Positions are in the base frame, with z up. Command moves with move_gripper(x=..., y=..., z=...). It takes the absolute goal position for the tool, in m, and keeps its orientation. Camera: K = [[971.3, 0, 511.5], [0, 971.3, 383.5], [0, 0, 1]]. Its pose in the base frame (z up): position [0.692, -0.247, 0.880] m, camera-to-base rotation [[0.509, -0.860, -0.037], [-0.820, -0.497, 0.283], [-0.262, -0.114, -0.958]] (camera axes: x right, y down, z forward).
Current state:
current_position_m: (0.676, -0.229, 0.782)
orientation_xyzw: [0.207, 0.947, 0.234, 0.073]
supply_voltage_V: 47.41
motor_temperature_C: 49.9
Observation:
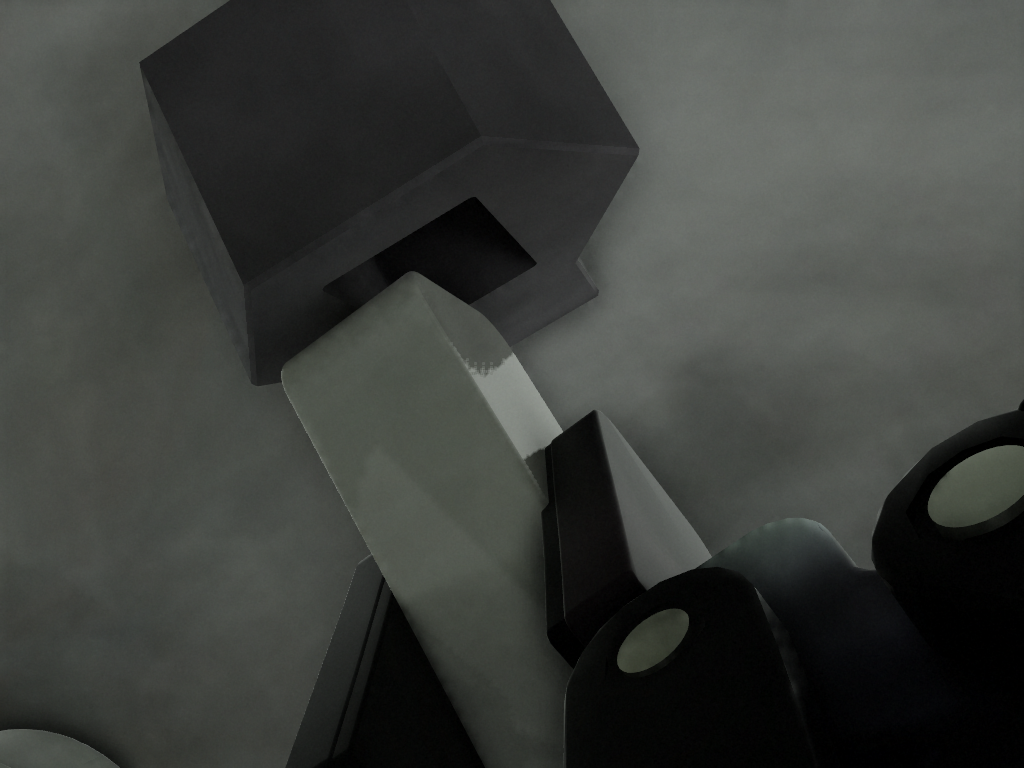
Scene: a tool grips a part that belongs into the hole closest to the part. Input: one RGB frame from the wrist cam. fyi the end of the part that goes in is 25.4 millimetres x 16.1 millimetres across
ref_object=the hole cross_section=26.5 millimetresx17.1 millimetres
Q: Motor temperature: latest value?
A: 49.9 C
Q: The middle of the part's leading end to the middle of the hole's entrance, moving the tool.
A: move_gripper(x=0.684, y=-0.230, z=0.780)
